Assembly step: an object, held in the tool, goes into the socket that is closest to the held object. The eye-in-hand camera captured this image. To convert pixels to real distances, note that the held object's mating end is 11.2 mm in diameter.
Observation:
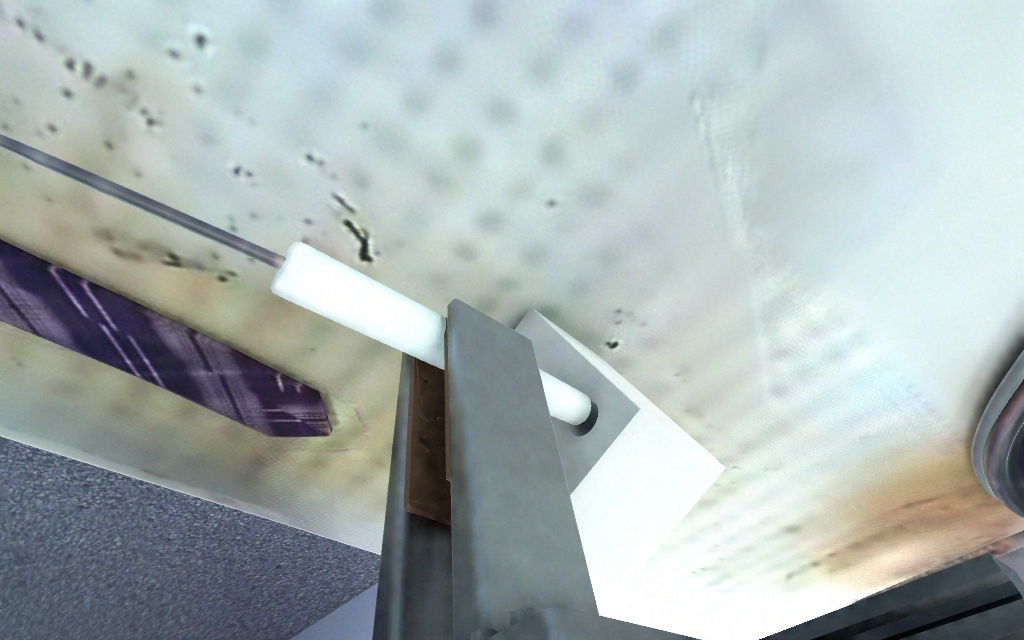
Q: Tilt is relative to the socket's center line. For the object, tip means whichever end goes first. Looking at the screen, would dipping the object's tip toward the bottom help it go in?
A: Yes
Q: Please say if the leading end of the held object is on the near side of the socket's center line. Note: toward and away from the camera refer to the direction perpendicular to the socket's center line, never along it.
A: No
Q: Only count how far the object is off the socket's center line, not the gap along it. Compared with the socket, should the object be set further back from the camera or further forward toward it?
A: Further forward
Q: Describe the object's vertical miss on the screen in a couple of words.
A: Too far up
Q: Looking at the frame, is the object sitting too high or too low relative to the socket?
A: Too high
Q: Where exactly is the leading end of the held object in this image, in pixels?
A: [581, 410]
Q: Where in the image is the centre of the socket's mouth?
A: [583, 418]
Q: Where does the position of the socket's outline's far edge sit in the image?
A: [572, 411]
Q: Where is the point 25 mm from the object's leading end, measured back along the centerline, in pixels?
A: [521, 381]
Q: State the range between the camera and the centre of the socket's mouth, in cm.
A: 17.1 cm
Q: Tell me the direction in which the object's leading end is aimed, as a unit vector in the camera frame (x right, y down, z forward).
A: [0.76, 0.42, 0.50]
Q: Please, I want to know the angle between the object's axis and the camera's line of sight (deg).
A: 49 degrees
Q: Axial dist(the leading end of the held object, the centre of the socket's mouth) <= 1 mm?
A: Yes
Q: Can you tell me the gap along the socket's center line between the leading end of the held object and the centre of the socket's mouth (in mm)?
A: 0.3 mm
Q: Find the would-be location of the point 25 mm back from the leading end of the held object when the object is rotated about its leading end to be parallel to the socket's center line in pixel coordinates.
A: [524, 374]
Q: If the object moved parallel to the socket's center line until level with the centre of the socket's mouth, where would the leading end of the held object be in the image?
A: [582, 411]
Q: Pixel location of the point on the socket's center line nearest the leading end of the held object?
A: [582, 417]
